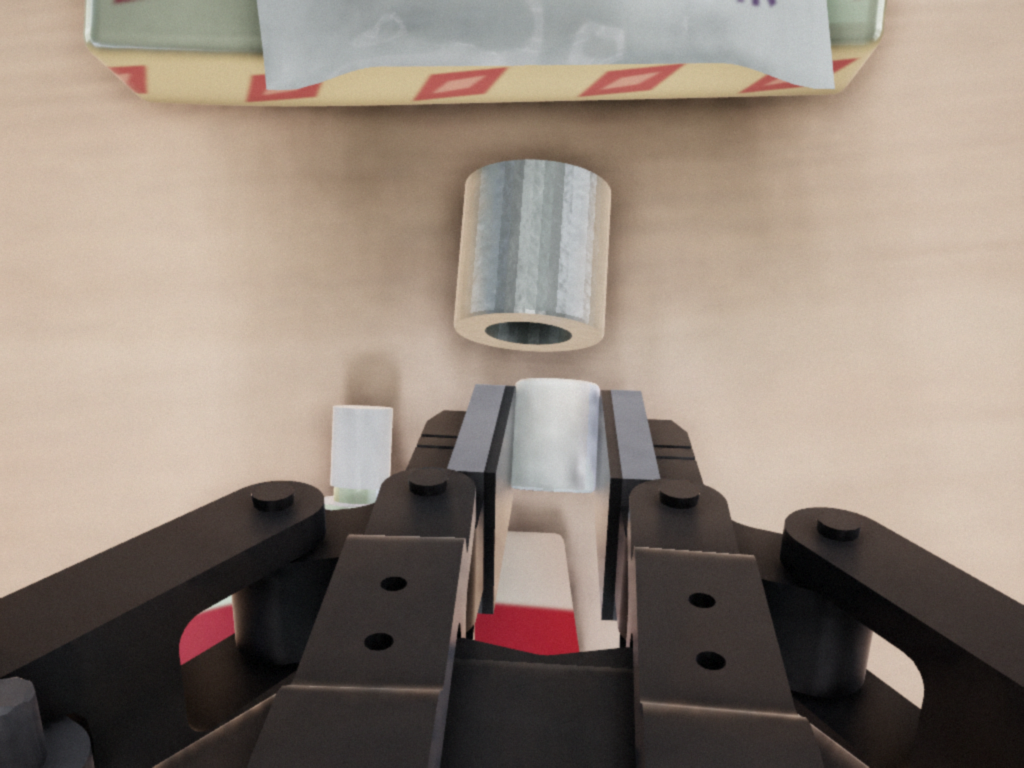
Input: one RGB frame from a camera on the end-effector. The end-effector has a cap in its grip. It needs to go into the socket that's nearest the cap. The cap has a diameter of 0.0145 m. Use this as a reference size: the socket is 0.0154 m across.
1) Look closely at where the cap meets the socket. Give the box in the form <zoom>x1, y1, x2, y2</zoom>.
<zoom>420, 270, 700, 550</zoom>
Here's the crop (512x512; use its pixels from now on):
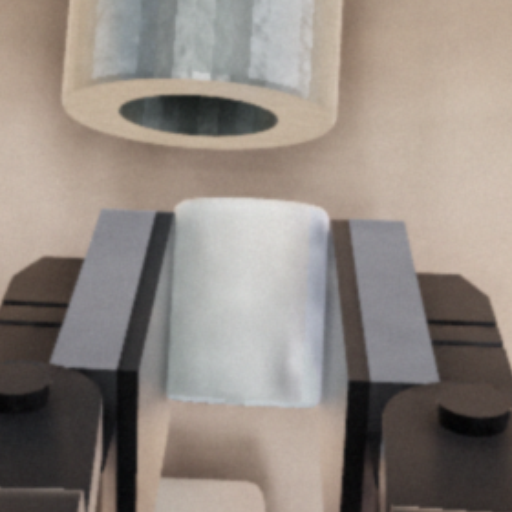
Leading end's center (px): (251, 205)
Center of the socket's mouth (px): (198, 116)
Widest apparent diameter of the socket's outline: 161 px
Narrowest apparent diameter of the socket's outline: 41 px
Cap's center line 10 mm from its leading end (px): (246, 311)
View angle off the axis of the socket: 75.3 degrees
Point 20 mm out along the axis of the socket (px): (184, 320)
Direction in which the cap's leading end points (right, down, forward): [0.05, -0.99, 0.09]
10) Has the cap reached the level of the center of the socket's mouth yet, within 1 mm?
No
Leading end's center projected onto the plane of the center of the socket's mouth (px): (257, 112)
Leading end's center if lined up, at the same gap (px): (192, 207)
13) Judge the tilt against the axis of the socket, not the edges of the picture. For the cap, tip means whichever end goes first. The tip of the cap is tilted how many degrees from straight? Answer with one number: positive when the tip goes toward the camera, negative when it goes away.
+6.2°
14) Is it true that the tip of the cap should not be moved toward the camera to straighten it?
Yes
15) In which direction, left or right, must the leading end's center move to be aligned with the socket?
Left
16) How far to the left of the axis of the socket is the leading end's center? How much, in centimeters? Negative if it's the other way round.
-0.56
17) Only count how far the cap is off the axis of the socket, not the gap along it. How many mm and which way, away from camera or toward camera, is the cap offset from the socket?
3.0 mm toward the camera.
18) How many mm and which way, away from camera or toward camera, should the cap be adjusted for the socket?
3.0 mm away from the camera.
